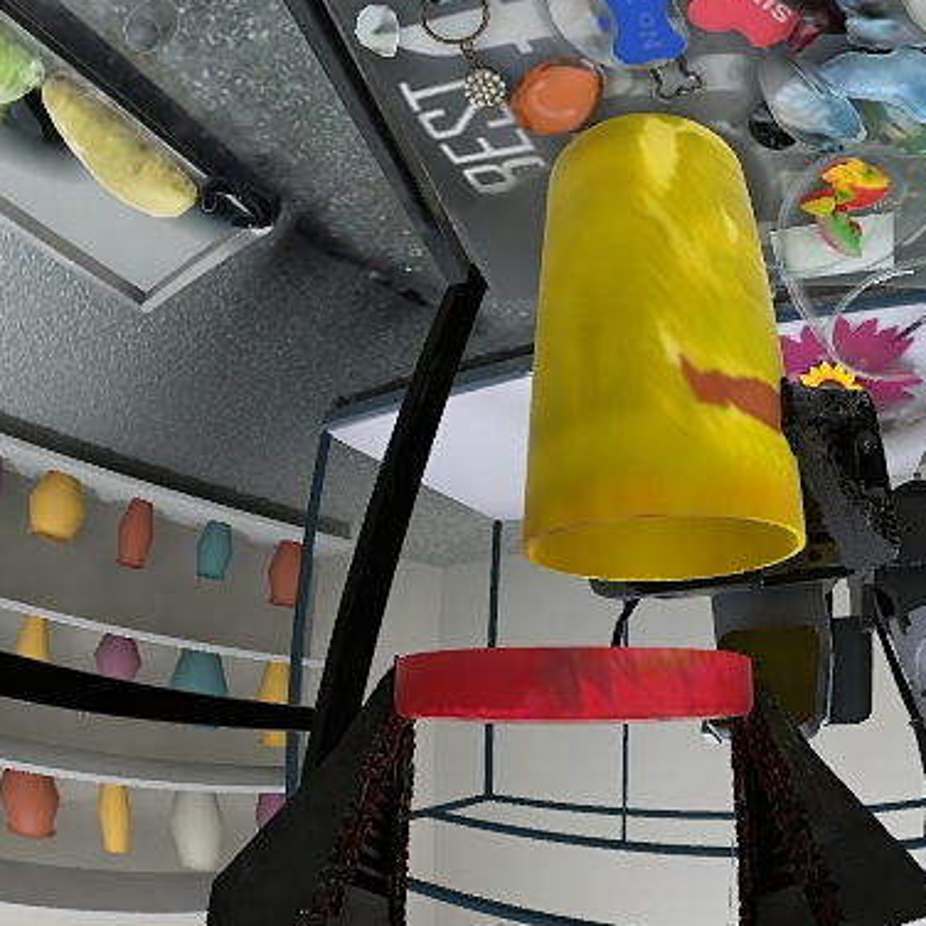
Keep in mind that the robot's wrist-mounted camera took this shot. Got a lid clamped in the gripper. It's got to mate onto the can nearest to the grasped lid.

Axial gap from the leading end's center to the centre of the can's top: 0.0341 m
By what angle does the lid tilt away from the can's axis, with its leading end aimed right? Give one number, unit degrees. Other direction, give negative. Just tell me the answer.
-1
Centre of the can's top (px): (663,555)
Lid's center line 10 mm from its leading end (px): (573,711)
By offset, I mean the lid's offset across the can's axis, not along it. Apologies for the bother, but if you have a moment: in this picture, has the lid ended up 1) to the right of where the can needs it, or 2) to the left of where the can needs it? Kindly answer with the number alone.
2
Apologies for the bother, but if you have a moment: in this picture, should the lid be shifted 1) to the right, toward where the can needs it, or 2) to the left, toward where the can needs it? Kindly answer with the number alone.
1
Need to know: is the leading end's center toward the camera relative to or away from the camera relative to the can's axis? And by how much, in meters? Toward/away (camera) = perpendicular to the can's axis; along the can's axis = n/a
Unclear from this view: probably between 0.0250 m toward and 0.0120 m toward. A closer look or another angle would help.
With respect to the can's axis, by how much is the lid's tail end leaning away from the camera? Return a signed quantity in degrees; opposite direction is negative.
-5
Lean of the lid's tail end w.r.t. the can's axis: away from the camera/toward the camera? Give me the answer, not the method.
Toward
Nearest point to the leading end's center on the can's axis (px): (665,672)
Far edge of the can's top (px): (655,581)
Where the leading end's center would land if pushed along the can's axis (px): (575,541)
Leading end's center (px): (573,672)
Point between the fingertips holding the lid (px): (574,675)
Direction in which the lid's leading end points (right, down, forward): [0.00, -0.91, 0.41]
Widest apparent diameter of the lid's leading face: 353 px
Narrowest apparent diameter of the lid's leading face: 40 px
